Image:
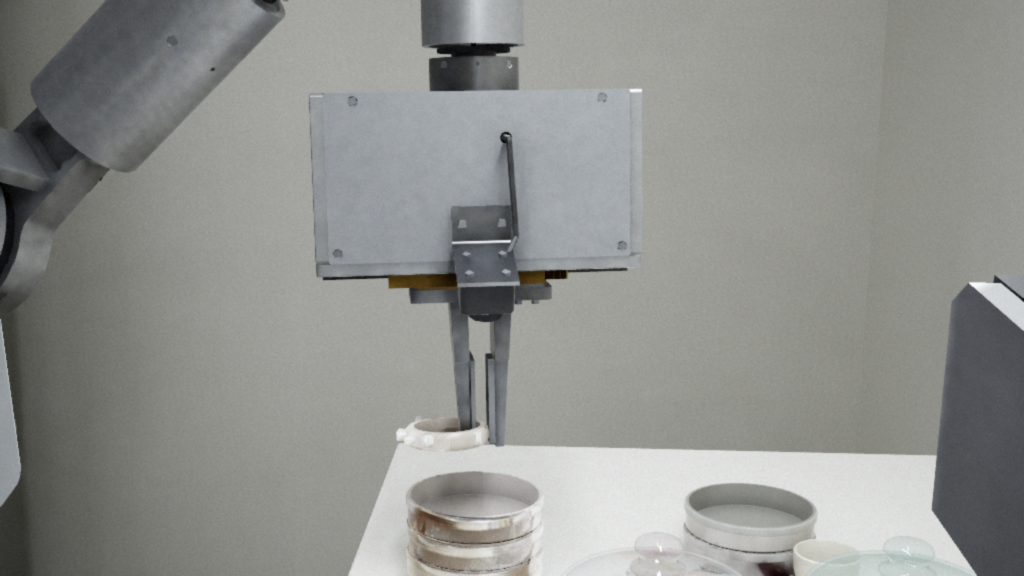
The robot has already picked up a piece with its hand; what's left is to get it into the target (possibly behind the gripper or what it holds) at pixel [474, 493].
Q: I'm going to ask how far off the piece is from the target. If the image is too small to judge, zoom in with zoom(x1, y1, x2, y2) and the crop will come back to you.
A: zoom(310, 216, 670, 576)
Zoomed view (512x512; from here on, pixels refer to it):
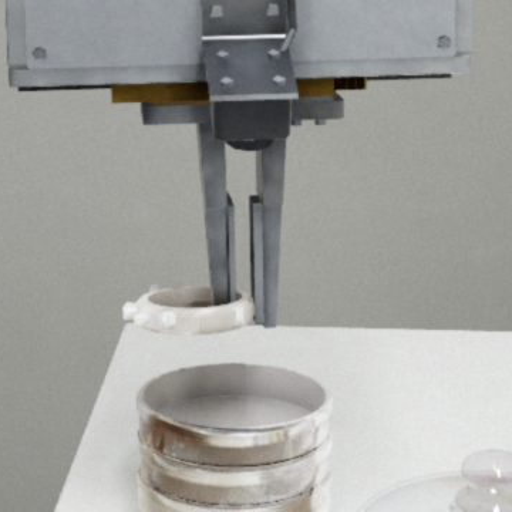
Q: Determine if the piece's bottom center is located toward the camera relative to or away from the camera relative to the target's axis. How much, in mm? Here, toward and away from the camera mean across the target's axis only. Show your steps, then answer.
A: Bottom at [195, 322], target at [234, 394]
Gap along the axis ≈ 28.8 mm
Pushed straight in, it lands at [194, 403]
Its miss has a component of 8.9 px toward the camera
Scale that way ≈ 1.0 px/mm
Offset = 8.9 / 1.0 = 8.9 mm
Answer: 8.9 mm toward
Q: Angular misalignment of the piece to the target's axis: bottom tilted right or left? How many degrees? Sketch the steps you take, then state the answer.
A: Bottom at [195, 322]
10 mm back along its center line: [194, 294]
If it were straight, that would be at [195, 294]
The difference has a component of 0.9 px left
At about 2.94 px/mm, that's 0.9 / 2.94 = 0.3 mm
Its top leans asin(0.3 / 10) = 2° that way, so its bottom points right
Answer: 2° right
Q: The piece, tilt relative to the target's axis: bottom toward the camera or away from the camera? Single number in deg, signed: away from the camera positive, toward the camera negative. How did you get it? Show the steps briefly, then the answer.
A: If it were straight, the piece would be seen about 72° from end-on
It's seen about 77° from end-on
Its top leans 77 - 72 = 5° away from the camera, so its bottom points toward the camera
Answer: -5
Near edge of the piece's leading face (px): [194, 336]
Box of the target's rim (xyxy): [143, 364, 325, 427]
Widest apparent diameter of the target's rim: 182 px
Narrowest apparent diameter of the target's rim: 63 px
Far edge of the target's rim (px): [233, 364]
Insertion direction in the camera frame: [-0.02, 0.98, 0.18]
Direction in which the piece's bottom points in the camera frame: [0.02, 0.99, 0.10]
